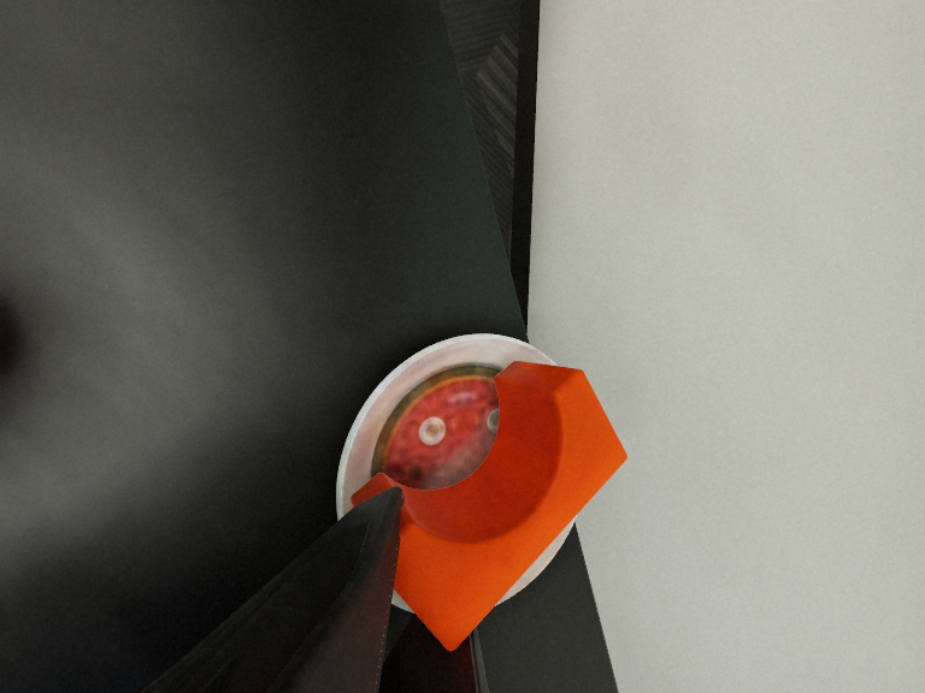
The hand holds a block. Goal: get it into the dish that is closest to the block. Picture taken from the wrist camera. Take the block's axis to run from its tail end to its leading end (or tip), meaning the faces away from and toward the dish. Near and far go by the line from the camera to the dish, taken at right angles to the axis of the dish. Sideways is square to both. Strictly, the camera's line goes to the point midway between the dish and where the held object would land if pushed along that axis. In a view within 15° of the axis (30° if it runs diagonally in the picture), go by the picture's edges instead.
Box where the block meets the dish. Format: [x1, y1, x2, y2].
[150, 143, 700, 693]
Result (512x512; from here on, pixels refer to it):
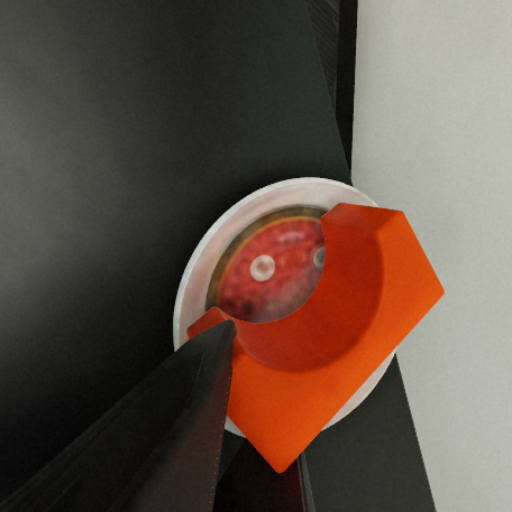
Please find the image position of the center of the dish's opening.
(311, 309)
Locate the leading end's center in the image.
(293, 294)
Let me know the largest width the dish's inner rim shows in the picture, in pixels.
262 px
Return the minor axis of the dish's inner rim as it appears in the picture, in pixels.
212 px
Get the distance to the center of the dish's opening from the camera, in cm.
12.0 cm
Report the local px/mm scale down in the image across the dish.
3.1
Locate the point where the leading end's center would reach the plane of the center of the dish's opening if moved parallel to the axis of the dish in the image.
(289, 291)
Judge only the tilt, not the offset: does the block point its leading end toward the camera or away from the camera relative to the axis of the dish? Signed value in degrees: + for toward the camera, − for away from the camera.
-0.1
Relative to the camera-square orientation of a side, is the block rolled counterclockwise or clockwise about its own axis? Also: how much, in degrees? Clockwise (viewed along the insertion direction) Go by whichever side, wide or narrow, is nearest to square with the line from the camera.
clockwise, 16.2°
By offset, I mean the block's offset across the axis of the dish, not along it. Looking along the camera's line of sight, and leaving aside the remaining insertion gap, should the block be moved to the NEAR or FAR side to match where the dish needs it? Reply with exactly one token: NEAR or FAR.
FAR
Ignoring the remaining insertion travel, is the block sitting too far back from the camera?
No.
